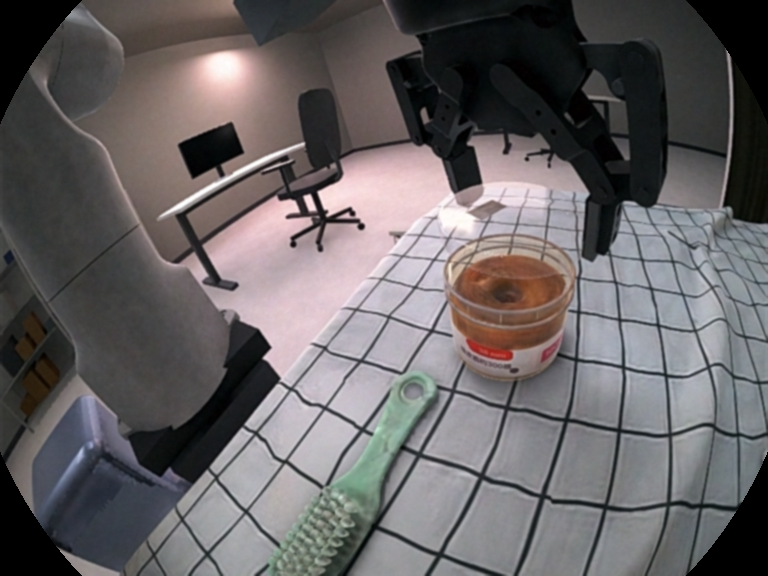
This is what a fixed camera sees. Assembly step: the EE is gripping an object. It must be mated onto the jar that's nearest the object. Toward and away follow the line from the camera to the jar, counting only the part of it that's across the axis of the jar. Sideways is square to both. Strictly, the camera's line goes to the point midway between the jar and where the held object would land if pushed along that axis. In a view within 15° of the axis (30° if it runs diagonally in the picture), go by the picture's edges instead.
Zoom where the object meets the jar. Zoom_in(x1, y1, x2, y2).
zoom_in(440, 110, 680, 350)
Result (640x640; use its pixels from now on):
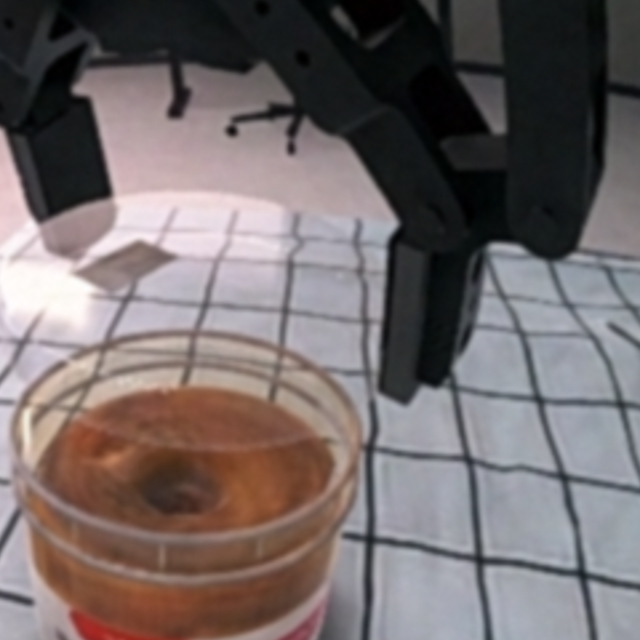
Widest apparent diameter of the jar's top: 356 px
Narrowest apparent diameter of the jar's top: 213 px
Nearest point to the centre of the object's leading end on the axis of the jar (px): (182, 323)
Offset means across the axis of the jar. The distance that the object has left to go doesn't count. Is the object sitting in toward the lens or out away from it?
out
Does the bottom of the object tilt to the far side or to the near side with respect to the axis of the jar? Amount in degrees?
5° to the far side
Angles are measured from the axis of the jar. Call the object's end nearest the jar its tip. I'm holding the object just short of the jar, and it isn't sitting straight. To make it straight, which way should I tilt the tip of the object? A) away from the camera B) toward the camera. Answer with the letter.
B
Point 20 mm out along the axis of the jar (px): (183, 335)
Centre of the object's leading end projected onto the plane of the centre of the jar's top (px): (196, 407)
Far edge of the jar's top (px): (184, 326)
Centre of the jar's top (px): (184, 413)
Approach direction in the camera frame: [0.25, 0.78, 0.57]
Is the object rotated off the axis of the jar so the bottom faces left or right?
Left
